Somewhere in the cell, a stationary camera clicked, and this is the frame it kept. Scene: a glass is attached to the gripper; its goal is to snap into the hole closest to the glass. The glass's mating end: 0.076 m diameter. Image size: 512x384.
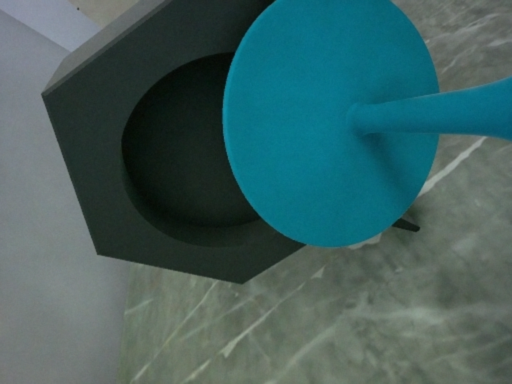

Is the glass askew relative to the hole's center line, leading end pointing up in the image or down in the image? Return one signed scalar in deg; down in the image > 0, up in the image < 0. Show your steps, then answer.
Leading end at (342,120)
30 mm back along its center line: (424,115)
If it were straight, that would be at (394,172)
The difference has a component of 49.1 px up in the image
At about 4.0 px/mm, that's 49.1 / 4.0 = 12.3 mm
Its tail end leans asin(12.3 / 30) = 24° that way, so its leading end points down in the image
So: 24

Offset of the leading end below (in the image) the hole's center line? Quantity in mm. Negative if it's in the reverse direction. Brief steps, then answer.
Leading end at (342,120), hole at (234,164)
Gap along the axis ≈ 19.6 mm
Pushed straight in, it lands at (319,97)
Its miss has a component of 58.5 px up in the image
Scale that way ≈ 2.64 px/mm
Offset = 58.5 / 2.64 = 22.2 mm
So: -22.2

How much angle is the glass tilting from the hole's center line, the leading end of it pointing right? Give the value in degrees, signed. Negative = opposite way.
-12

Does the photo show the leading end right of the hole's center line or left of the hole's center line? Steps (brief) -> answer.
Leading end at (342,120), hole at (234,164)
Gap along the axis ≈ 19.6 mm
Pushed straight in, it lands at (319,97)
Its miss has a component of 82.9 px right
Scale that way ≈ 2.8 px/mm
Offset = 82.9 / 2.8 = 29.6 mm
So: right

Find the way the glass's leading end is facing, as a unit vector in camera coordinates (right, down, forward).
[-0.41, -0.12, 0.90]

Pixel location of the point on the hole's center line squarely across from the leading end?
(246,195)
